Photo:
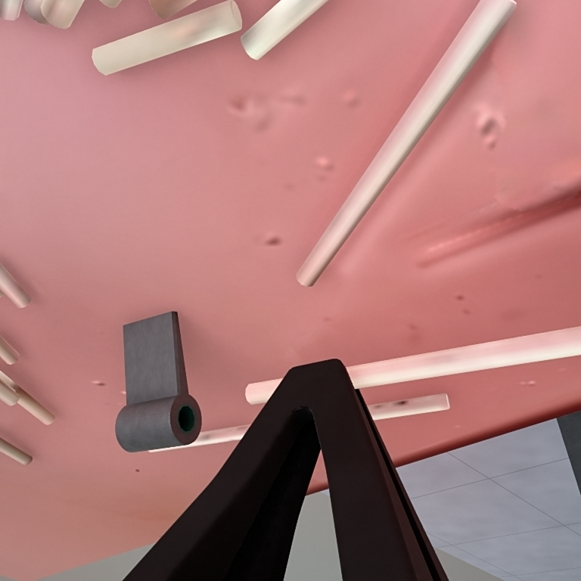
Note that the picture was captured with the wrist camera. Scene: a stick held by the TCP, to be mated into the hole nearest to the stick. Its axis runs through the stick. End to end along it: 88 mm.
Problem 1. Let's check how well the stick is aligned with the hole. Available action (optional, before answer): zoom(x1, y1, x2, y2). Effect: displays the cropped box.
zoom(130, 340, 310, 520)
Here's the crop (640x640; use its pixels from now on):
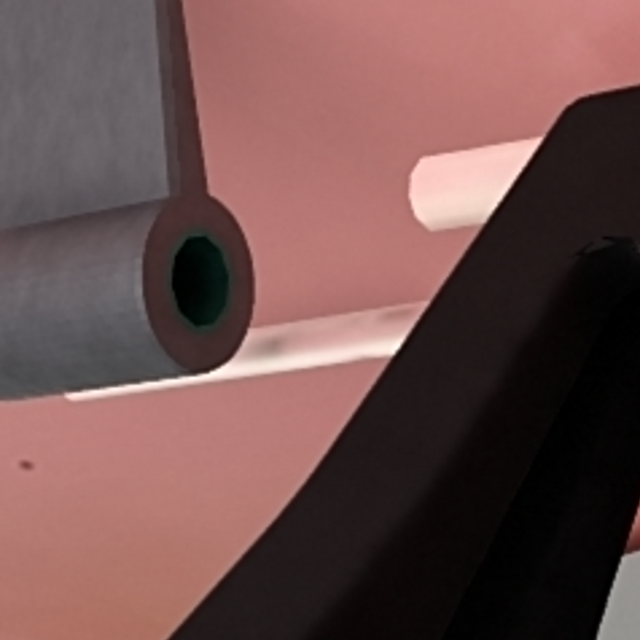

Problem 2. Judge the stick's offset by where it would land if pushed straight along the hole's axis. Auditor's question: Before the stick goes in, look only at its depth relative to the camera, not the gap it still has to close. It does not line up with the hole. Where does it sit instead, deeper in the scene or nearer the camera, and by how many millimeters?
Nearer the camera, 2.3 mm

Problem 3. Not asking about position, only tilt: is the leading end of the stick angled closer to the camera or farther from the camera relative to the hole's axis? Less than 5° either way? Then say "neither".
neither

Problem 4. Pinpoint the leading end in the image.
[427, 194]

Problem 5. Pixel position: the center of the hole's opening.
[200, 280]

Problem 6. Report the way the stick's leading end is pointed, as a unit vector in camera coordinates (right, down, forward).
[-0.87, 0.23, 0.43]

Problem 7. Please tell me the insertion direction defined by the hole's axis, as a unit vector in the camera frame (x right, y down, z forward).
[-0.89, 0.24, 0.39]

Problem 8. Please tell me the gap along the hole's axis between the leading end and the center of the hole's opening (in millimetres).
24.3 mm

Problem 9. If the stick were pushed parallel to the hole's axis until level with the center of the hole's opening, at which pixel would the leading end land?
[177, 240]

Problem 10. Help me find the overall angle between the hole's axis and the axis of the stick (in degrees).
2°
